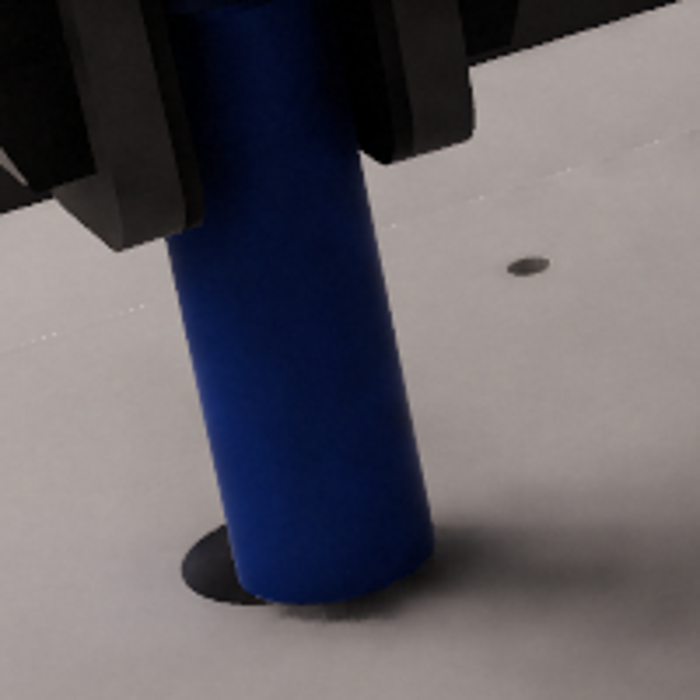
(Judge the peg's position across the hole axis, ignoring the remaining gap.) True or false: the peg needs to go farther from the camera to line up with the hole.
True
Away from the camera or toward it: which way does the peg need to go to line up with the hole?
away
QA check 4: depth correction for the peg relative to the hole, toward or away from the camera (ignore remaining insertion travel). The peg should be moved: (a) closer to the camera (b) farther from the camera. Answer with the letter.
b
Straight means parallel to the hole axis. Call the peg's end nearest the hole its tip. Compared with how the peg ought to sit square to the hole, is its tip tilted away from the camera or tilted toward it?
Toward it
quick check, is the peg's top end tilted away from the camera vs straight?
yes
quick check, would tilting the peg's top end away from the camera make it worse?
yes
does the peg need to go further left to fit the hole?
yes
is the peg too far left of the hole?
no
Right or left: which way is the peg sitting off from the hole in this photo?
right
